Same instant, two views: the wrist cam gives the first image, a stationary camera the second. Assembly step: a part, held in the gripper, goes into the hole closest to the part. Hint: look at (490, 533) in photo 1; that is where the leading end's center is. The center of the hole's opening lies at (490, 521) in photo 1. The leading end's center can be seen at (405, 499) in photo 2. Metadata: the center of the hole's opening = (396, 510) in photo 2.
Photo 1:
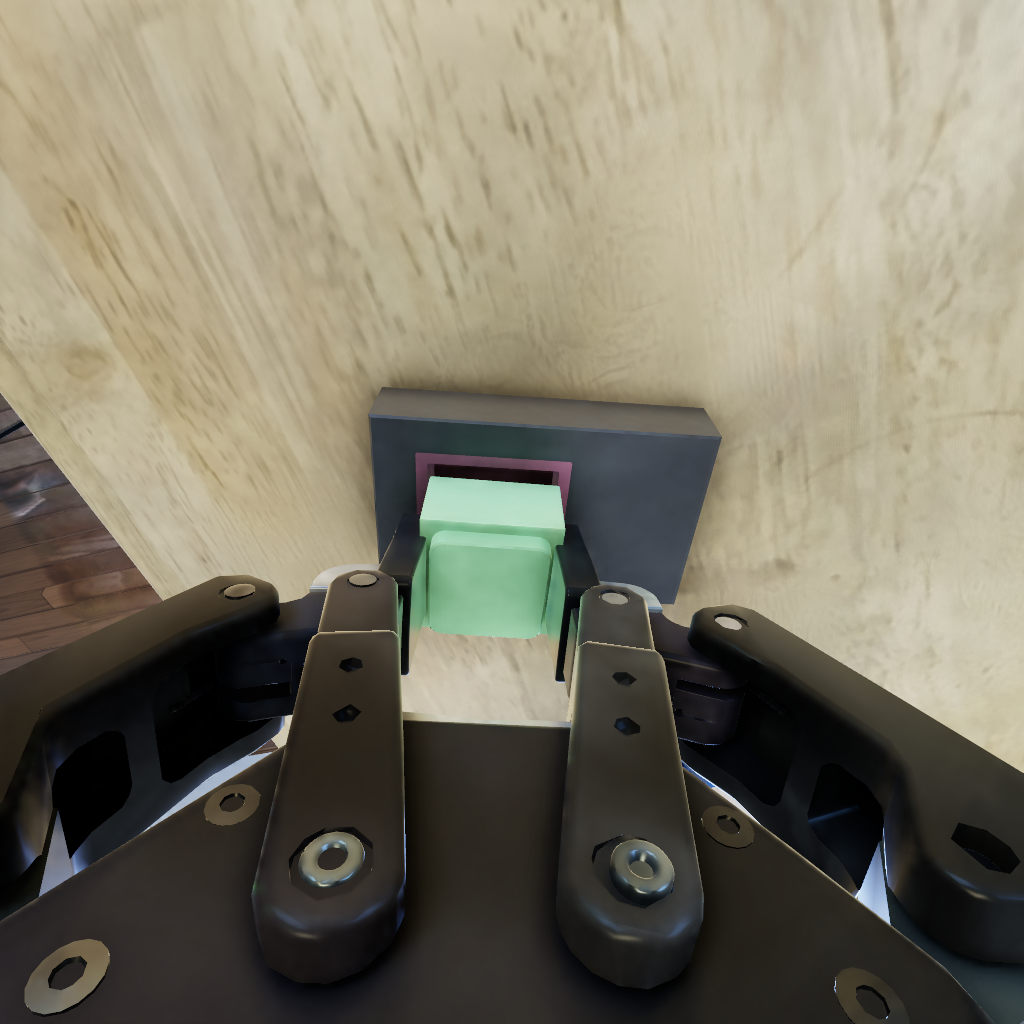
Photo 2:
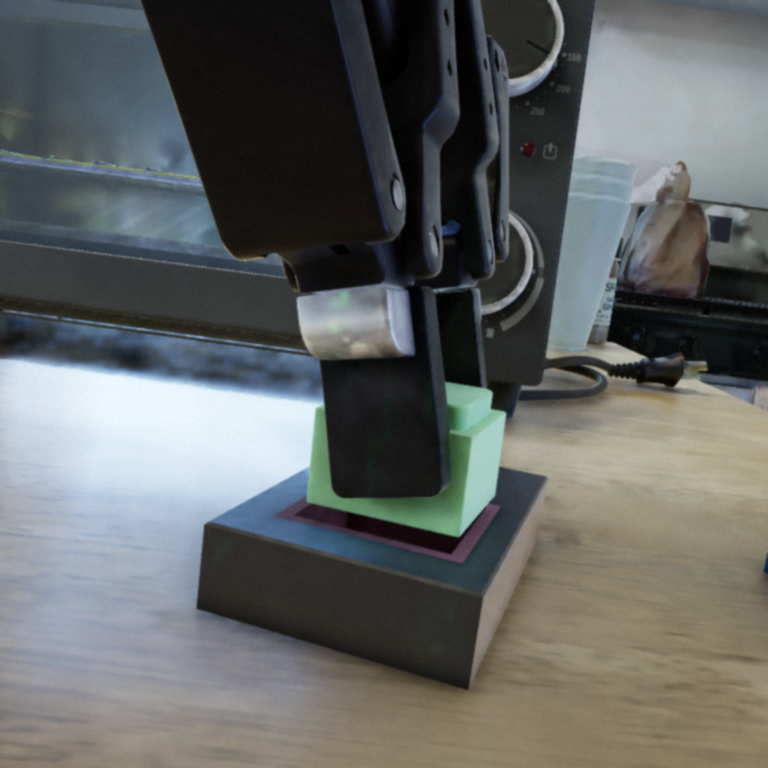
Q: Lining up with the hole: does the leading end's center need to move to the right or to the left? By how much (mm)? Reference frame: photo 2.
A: Left, 1.7 mm
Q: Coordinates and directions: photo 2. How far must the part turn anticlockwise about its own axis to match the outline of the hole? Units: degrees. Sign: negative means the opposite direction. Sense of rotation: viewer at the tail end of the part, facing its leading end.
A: 1
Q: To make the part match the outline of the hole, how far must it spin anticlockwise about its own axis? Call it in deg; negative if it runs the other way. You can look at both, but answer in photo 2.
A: 1
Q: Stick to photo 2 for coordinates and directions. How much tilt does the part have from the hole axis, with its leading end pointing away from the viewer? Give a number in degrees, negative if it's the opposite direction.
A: -1
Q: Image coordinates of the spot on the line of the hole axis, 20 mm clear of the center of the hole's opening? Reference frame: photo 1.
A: (487, 570)
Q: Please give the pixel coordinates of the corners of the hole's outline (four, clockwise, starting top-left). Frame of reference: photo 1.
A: (427, 463), (559, 471), (546, 573), (428, 567)
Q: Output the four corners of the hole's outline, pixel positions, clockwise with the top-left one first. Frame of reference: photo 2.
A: (293, 515), (352, 476), (486, 506), (451, 554)
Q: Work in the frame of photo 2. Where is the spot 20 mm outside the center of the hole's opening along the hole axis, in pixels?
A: (408, 418)
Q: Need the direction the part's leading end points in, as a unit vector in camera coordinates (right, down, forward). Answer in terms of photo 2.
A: [-0.12, 0.98, 0.16]
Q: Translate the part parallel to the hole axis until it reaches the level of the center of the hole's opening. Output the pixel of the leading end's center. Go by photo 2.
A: (404, 512)
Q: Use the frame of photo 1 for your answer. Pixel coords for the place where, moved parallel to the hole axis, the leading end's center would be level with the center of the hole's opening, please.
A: (491, 527)
